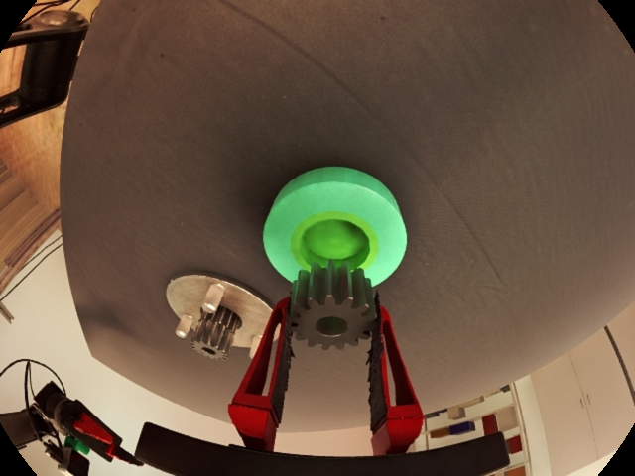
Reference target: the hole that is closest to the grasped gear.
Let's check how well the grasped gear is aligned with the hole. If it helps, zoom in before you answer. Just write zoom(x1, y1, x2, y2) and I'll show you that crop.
zoom(230, 160, 440, 370)
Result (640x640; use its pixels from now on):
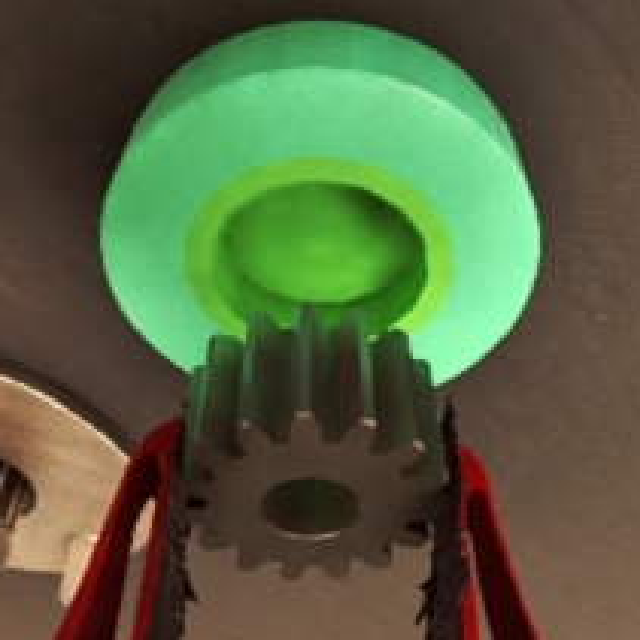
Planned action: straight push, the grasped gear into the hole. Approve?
Not yet. Swing the grasped gear's tail end 5° further from the camera, pivoting on its leading end. Shift the grasped gear 2.0 mm further from the camera. Then push it straight in.
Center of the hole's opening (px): (318, 271)
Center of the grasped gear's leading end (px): (311, 395)
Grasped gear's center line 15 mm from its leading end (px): (311, 459)
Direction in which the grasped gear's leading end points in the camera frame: [0.05, -0.54, 0.84]
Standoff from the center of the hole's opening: 35.7 mm
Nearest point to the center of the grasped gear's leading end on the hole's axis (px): (311, 402)
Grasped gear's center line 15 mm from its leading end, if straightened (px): (307, 465)
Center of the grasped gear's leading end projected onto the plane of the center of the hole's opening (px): (318, 264)
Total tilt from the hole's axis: 6°
